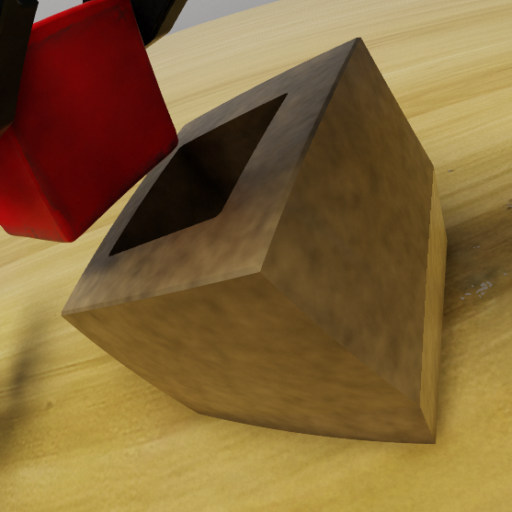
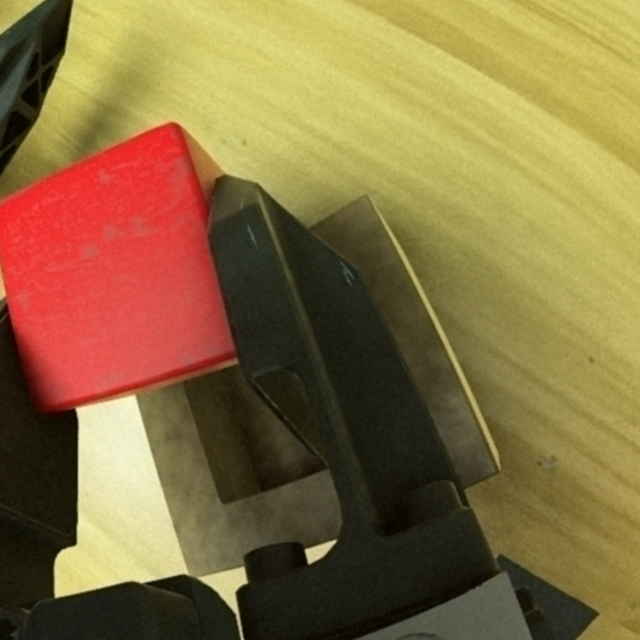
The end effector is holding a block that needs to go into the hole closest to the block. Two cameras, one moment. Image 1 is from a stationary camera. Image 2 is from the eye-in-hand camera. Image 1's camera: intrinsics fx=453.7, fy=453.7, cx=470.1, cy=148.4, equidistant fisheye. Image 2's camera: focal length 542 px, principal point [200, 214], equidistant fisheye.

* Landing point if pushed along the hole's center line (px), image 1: [117, 223]
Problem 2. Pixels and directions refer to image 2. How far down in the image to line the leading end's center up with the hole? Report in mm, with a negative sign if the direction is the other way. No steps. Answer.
17.3
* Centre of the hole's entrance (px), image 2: [270, 393]
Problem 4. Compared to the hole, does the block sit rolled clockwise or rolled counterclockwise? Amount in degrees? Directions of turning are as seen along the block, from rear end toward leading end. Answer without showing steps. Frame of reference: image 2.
5.6° clockwise
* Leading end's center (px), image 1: [88, 191]
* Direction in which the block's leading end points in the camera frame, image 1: [0.16, 0.87, 0.47]
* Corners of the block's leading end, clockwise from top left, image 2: [87, 240], [234, 179], [292, 345], [129, 396]
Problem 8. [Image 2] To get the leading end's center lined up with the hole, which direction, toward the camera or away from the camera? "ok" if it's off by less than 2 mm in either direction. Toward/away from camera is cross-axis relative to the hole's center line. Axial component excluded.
Toward
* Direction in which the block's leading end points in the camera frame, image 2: [0.30, 0.21, 0.93]
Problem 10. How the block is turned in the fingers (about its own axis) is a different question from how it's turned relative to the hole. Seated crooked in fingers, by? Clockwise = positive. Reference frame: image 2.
+5.0°
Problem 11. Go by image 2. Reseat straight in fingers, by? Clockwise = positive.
-5.0°
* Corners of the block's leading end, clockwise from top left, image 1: [5, 237], [100, 156], [184, 144], [73, 247]
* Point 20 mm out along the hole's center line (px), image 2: [230, 389]
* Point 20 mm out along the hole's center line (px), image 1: [139, 102]
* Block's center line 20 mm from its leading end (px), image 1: [53, 117]
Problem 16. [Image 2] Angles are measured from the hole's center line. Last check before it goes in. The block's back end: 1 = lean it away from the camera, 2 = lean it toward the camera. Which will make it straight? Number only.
1
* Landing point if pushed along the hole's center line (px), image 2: [205, 299]
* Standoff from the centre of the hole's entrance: 11.1 mm
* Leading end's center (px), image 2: [181, 290]
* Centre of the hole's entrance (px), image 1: [194, 172]
